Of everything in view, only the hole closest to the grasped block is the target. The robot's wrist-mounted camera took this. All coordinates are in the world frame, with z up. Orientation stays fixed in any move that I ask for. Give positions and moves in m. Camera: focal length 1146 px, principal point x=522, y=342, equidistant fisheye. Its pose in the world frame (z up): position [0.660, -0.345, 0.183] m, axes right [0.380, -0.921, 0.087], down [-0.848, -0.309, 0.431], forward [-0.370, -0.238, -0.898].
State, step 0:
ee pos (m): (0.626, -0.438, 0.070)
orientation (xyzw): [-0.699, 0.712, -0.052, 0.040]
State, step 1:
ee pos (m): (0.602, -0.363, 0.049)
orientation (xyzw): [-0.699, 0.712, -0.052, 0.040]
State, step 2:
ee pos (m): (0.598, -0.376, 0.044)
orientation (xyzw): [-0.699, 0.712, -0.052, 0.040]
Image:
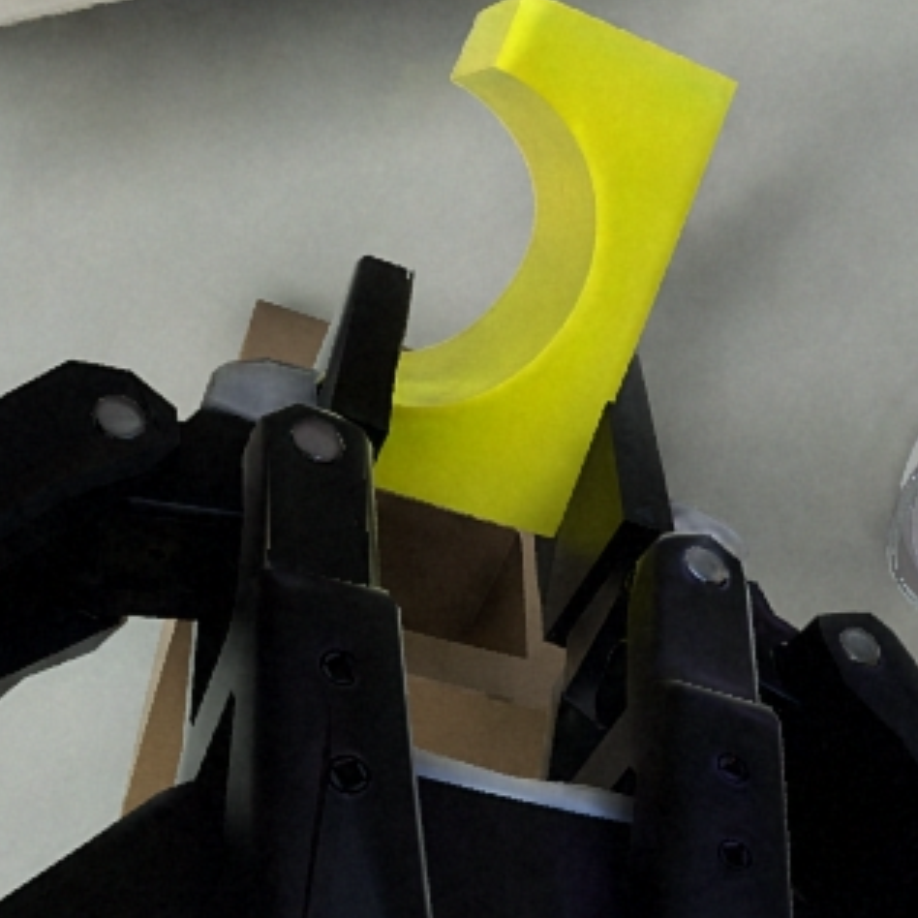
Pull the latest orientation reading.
[-0.699, 0.712, -0.052, 0.040]
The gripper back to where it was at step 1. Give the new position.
(0.602, -0.363, 0.049)
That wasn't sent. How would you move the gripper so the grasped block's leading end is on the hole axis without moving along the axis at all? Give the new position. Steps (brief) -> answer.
Now at (0.598, -0.376, 0.044)
Move by (0.000, -0.008, -0.011)
x: 0.598 + 0.000 = 0.598
y: -0.376 - 0.008 = -0.384
z: 0.044 - 0.011 = 0.033
Final answer: (0.598, -0.384, 0.033)
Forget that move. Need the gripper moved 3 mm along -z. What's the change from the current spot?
(0.000, 0.000, -0.003)
